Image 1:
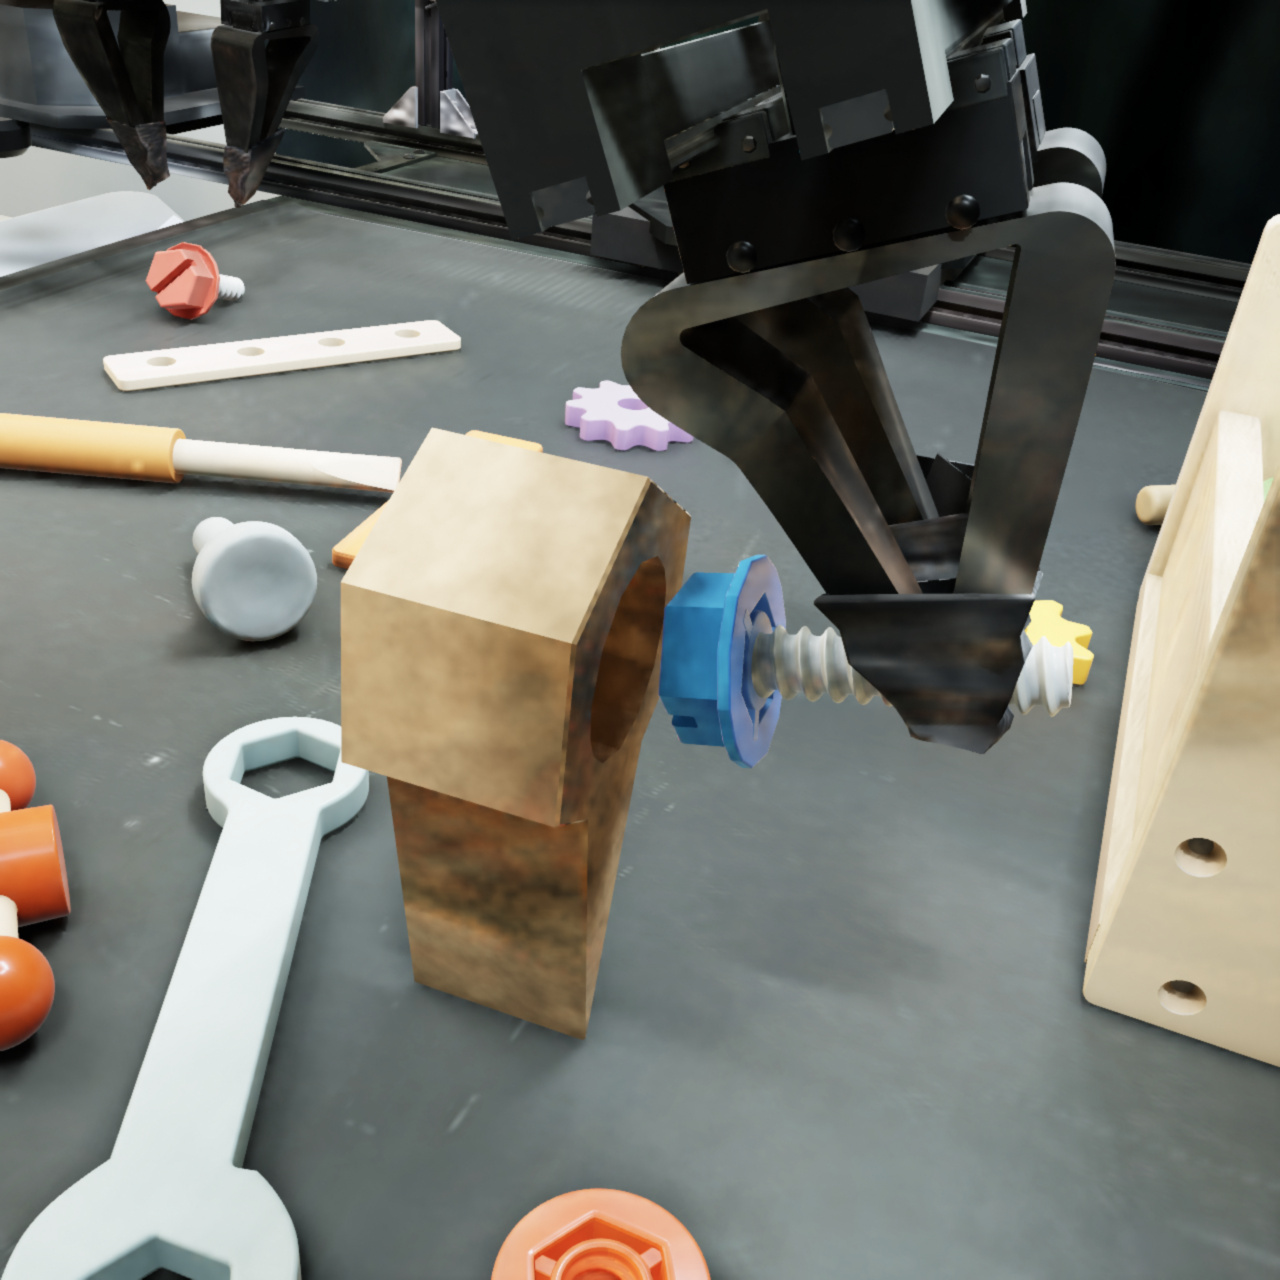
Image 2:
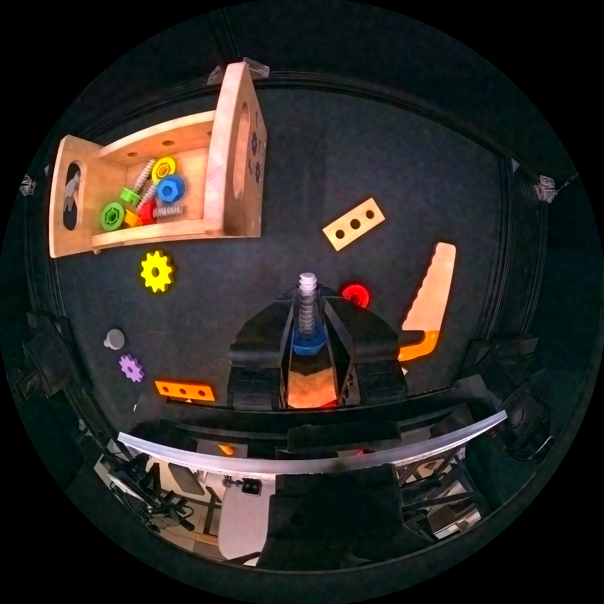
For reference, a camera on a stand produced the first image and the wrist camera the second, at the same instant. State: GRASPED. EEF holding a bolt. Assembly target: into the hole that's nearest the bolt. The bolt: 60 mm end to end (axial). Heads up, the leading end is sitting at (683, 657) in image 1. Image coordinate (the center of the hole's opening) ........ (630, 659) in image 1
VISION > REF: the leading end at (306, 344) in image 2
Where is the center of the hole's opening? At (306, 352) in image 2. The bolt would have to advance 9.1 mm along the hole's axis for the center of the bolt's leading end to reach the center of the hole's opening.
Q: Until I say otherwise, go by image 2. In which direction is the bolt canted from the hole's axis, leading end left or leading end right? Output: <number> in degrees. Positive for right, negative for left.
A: 0
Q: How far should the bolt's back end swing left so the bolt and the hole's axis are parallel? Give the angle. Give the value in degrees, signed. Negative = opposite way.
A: 0
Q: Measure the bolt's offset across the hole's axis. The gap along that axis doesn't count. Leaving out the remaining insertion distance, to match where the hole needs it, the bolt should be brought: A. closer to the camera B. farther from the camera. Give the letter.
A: B
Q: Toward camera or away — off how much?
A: 3 mm toward the camera.
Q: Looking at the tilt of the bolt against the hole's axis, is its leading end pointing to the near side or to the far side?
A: far side
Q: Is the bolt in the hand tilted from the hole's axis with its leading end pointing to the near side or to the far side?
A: far side
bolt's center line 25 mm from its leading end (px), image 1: (834, 665)
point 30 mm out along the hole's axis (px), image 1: (804, 705)
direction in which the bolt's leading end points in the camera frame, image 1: [-0.93, -0.05, 0.35]
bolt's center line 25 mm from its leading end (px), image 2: (307, 319)
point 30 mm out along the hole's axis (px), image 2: (306, 319)
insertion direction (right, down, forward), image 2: [-0.01, 0.95, 0.30]
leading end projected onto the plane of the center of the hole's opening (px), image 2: (306, 354)
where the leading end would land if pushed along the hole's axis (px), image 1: (632, 643)
